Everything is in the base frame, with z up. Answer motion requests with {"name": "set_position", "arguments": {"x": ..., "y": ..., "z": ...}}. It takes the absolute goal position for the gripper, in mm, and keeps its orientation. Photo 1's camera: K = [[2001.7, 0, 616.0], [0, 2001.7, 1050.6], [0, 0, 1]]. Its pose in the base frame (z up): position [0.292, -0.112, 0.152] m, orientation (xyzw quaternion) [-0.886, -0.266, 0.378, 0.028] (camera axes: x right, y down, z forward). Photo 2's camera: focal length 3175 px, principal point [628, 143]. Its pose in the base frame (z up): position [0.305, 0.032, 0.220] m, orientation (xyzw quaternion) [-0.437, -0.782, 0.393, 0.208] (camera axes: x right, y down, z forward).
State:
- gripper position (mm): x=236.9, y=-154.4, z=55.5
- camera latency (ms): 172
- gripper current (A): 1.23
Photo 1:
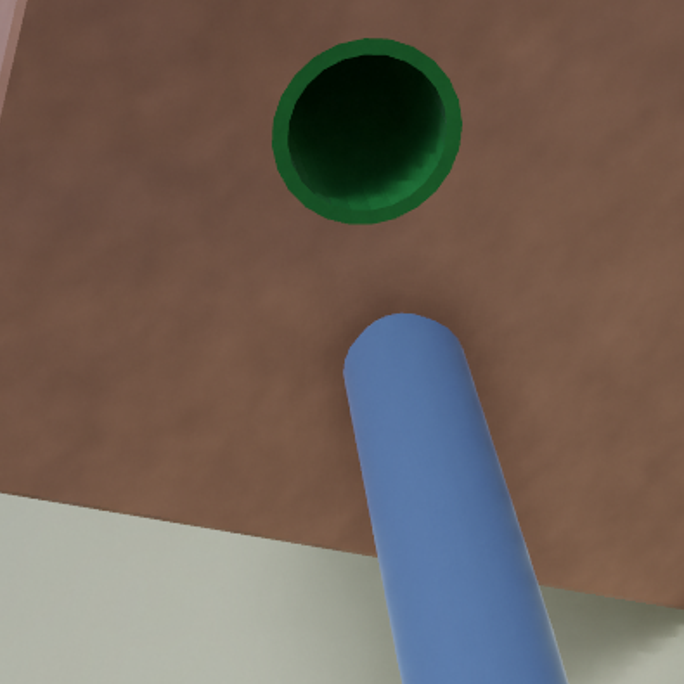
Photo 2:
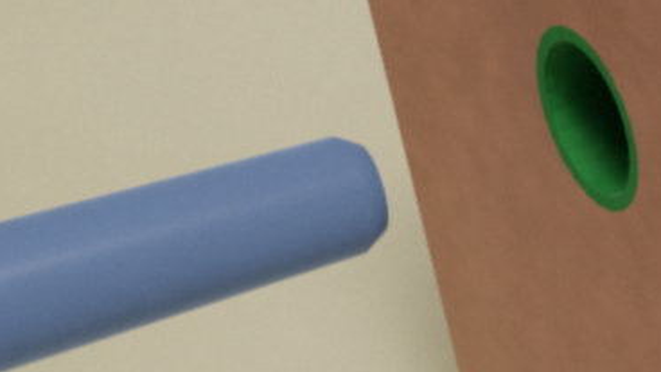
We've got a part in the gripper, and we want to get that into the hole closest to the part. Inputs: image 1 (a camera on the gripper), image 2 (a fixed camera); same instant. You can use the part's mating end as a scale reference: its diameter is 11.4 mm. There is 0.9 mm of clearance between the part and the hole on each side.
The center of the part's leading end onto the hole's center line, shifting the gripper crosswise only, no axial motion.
{"name": "set_position", "arguments": {"x": 240.4, "y": -147.3, "z": 61.0}}
